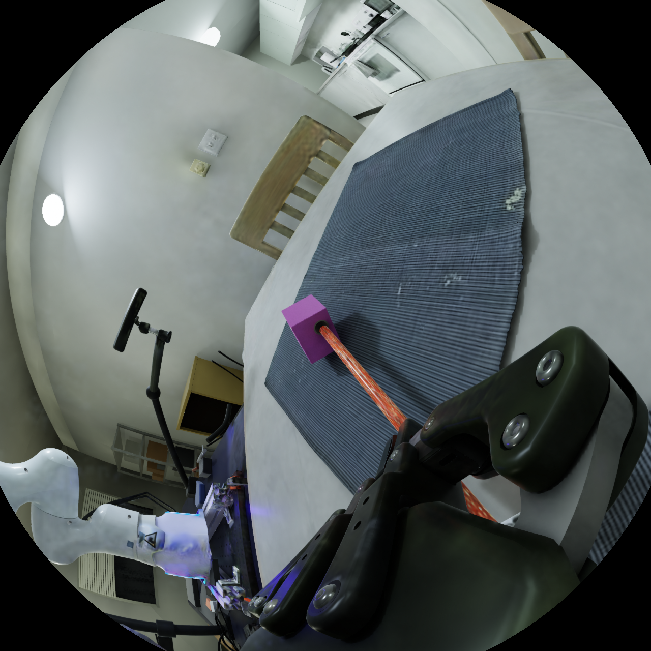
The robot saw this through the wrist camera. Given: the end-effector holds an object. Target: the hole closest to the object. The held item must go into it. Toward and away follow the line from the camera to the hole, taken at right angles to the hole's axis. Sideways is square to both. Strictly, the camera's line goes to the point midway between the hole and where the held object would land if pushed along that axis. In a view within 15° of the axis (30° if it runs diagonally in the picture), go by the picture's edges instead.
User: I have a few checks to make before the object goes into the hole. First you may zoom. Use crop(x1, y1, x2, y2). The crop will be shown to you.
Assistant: crop(260, 290, 360, 390)
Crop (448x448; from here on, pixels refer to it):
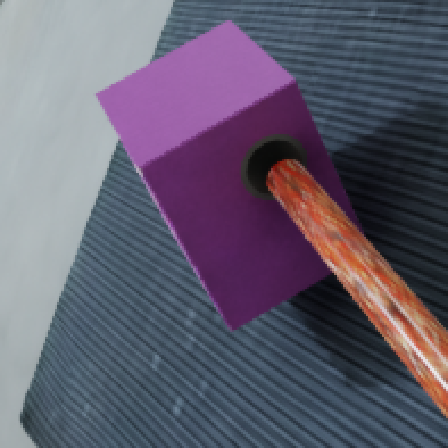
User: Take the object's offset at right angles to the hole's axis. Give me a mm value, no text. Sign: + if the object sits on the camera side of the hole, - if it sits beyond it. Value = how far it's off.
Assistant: -2.4
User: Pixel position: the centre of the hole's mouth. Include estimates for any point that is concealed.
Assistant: (274, 167)
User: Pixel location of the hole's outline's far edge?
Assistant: (290, 186)
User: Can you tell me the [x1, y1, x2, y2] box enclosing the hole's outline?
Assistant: [246, 140, 302, 194]
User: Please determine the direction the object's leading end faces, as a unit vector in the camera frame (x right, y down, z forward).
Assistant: [-0.34, -0.39, 0.86]
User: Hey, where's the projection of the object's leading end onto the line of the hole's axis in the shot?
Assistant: (277, 171)
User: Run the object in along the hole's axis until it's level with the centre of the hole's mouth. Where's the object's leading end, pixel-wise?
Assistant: (282, 173)
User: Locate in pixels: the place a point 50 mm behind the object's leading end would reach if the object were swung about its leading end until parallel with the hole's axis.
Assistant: (386, 292)
